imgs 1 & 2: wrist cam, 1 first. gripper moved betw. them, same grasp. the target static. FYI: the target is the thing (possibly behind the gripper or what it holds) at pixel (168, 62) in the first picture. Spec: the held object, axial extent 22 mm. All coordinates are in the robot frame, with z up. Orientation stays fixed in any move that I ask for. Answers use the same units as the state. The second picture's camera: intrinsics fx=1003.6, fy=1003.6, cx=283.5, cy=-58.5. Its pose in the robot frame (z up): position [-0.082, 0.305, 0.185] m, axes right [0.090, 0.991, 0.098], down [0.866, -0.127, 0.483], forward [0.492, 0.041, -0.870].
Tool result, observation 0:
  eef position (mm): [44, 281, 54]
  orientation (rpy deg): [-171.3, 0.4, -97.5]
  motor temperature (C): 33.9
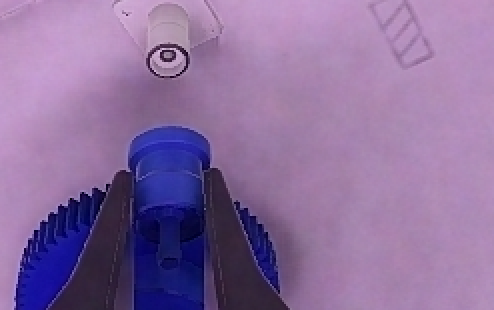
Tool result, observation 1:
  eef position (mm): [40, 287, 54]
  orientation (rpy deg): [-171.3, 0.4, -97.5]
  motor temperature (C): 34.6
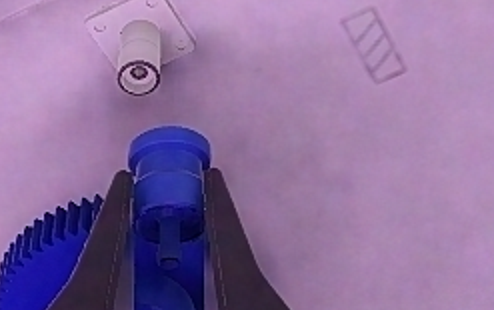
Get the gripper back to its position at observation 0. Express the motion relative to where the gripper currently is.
[4, -6, 0]
